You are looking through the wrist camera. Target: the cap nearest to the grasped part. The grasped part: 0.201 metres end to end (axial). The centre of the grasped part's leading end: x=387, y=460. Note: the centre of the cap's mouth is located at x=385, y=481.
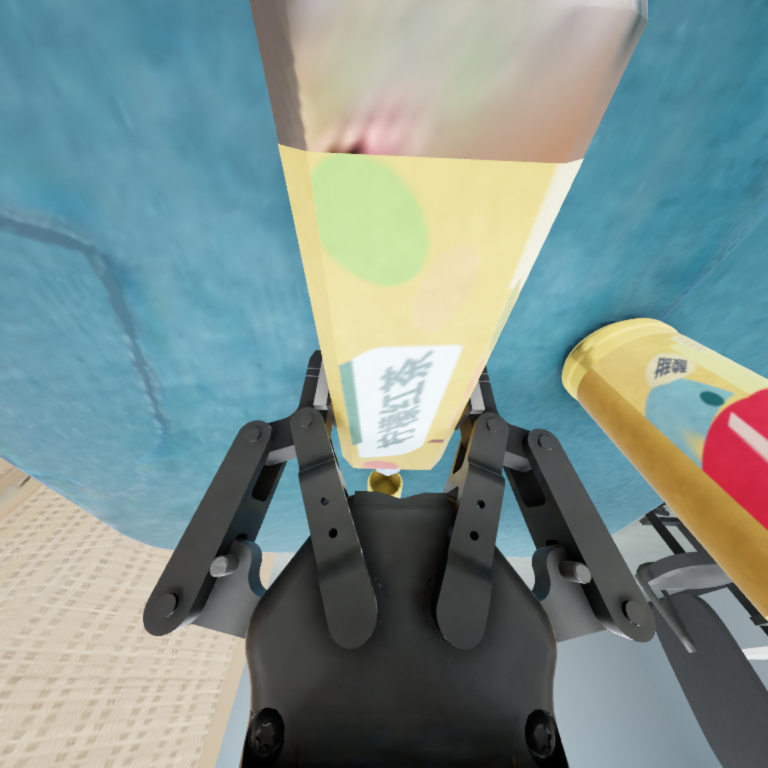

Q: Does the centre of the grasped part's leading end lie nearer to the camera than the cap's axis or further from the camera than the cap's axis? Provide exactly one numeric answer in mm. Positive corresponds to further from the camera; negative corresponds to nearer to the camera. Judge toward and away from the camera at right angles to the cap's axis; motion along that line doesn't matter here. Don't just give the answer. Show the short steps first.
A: Leading end at x=387, y=460, cap at x=385, y=481
Gap along the axis ≈ 24.2 mm
Pushed straight in, it lands at x=386, y=477
Its miss has a component of 3.7 px further from the camera
Scale that way ≈ 1.1 px/mm
Offset = 3.7 / 1.1 = 3.4 mm
So: +3.4
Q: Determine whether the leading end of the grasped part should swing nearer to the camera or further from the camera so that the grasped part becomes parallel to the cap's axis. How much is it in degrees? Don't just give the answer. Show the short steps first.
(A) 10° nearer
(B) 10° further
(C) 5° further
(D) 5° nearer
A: If it were straight, the grasped part would be seen about 34° from end-on
It's seen about 24° from end-on
Its tail end leans 34 - 24 = 10° nearer to the camera, so its leading end points further from the camera
So: A
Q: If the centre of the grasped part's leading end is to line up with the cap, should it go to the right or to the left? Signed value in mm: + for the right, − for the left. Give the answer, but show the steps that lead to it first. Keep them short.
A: Leading end at x=387, y=460, cap at x=385, y=481
Gap along the axis ≈ 24.2 mm
Pushed straight in, it lands at x=386, y=477
Its miss has a component of 0.8 px to the right
Scale that way ≈ 1.2 px/mm
Offset = 0.8 / 1.2 = 0.7 mm
So: -0.7
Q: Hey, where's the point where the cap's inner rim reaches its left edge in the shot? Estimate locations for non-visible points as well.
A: x=369, y=479
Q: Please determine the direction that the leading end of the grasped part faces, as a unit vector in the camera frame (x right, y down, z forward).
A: [-0.03, 0.65, 0.76]
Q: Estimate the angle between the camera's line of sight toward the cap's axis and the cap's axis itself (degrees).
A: 30°
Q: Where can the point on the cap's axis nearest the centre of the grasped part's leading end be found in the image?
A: x=386, y=464
